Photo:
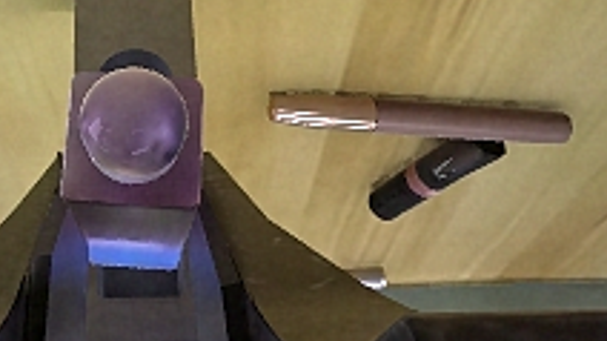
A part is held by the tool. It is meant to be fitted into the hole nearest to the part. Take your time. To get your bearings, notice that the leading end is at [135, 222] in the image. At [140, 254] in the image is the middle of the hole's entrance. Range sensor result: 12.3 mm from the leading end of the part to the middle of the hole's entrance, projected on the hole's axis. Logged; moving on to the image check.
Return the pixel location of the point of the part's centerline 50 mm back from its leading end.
[134, 168]
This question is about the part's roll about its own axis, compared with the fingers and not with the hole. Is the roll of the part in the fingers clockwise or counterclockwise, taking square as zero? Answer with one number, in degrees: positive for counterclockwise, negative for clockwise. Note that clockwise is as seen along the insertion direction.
-5.6
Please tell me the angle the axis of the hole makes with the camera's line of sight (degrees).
19.6 degrees
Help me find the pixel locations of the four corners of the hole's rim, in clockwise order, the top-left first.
[96, 214], [181, 212], [186, 296], [96, 298]
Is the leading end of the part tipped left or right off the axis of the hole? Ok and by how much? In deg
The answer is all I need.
Left, 0.3 degrees
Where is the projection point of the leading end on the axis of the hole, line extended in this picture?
[139, 234]
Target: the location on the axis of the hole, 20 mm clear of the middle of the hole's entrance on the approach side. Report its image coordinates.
[138, 220]
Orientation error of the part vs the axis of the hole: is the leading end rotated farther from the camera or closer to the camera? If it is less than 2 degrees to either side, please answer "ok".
Farther
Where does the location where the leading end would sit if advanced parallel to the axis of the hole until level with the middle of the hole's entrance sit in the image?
[136, 243]
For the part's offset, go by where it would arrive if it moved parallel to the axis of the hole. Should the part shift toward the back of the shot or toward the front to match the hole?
Toward the front
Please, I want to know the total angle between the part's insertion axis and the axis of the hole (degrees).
12.1 degrees
